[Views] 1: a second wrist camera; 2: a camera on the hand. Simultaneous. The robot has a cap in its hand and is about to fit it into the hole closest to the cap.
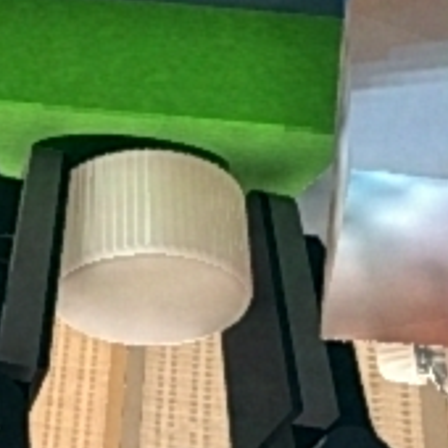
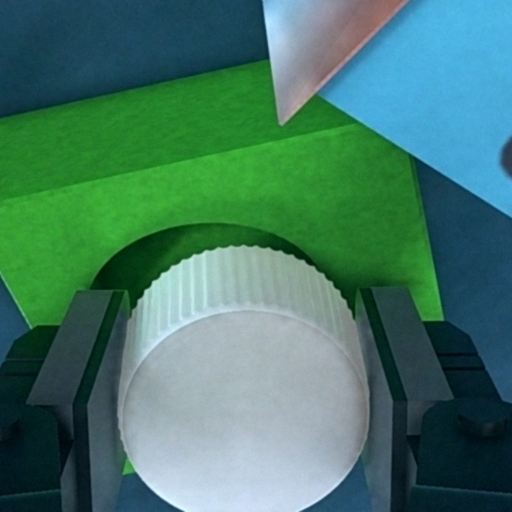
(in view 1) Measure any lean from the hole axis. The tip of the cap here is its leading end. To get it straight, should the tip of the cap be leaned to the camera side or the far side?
Lean it 21.8° to the camera side.
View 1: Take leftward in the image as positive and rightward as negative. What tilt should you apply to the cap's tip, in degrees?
-4.2°
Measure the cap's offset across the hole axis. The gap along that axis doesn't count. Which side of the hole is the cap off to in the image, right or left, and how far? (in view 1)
Right, 3.7 mm
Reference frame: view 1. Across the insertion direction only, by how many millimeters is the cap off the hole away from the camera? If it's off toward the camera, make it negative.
+3.0 mm
